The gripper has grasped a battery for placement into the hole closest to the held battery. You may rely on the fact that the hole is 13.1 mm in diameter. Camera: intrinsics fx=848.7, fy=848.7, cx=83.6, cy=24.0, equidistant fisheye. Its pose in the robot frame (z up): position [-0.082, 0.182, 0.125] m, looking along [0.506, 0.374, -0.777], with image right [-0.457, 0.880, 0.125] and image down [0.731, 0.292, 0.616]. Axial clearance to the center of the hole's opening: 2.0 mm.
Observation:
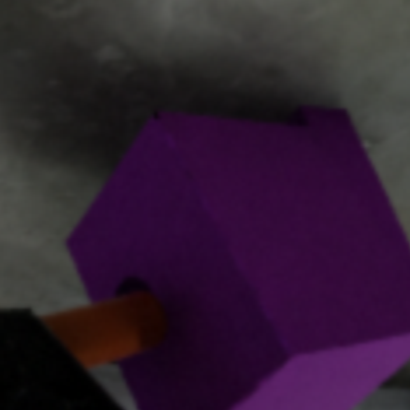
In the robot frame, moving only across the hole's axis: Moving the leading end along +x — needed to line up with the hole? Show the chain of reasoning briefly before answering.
Move down in the image ≈ -1.5 mm, along [0.49, 0.19, 0.85]
Move farther from the camera ≈ 7.0 mm, along [0.87, -0.11, -0.48]
x: -1.5 × 0.49 + 7.0 × 0.87 = 5.4 mm
So: Yes
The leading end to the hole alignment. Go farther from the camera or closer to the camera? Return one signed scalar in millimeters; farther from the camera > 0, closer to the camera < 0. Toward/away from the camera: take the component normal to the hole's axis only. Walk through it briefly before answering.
Leading end at (149, 318), hole at (133, 311)
Gap along the axis ≈ 2.0 mm
Pushed straight in, it lands at (158, 317)
Its miss has a component of 24.1 px closer to the camera
Scale that way ≈ 3.42 px/mm
Offset = 24.1 / 3.42 = 7.0 mm
So: 7.0
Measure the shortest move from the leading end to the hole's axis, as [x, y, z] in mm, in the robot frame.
[5.4, -1.1, -4.7]
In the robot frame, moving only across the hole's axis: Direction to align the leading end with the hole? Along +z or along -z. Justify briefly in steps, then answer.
Move down in the image ≈ -1.5 mm, along [0.49, 0.19, 0.85]
Move farther from the camera ≈ 7.0 mm, along [0.87, -0.11, -0.48]
z: -1.5 × 0.85 + 7.0 × -0.48 = -4.6 mm
So: -z
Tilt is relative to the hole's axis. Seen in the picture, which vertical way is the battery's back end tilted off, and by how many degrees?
Down, 9°
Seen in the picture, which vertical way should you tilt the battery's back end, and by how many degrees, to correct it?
Up, 9°
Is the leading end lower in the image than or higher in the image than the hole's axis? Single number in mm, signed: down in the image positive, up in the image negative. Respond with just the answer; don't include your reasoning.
1.5
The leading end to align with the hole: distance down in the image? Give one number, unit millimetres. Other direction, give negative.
-1.5
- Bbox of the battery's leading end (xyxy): [129, 289, 170, 346]
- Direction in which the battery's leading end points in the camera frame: [0.77, 0.01, 0.64]
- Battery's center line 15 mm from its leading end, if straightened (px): (77, 323)
